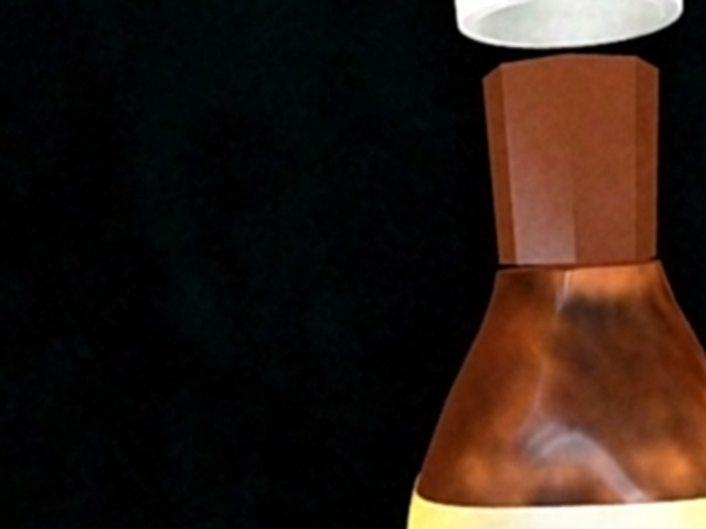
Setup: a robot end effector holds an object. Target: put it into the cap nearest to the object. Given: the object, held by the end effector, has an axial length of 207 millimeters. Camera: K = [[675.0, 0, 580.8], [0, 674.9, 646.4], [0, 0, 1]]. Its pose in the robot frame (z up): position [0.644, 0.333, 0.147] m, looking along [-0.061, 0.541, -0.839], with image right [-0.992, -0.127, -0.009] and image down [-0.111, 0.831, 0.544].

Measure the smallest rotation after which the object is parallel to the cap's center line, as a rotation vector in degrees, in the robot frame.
[-1, 0, 1]
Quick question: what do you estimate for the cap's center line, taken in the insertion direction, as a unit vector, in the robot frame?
[0.18, -0.98, -0.01]
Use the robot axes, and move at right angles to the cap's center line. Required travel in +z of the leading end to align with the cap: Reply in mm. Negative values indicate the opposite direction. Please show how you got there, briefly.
Move right ≈ 0.2 mm, along [-0.98, -0.18, -0.01]
Move away from the camera ≈ 1.5 mm, along [0.01, 0.02, -1.00]
z: 0.2 × -0.01 + 1.5 × -1.0 = -1.5 mm
So: -1.5
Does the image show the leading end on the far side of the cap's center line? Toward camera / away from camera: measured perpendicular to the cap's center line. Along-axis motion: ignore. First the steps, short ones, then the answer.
Leading end at (570, 73), cap at (569, 22)
Gap along the axis ≈ 5.3 mm
Pushed straight in, it lands at (567, 20)
Its miss has a component of 3.0 px towards the camera
Scale that way ≈ 1.94 px/mm
Offset = 3.0 / 1.94 = 1.5 mm
So: no
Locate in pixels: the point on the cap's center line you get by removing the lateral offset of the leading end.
(572, 75)
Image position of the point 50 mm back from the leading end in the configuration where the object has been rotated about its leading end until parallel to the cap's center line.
(588, 448)
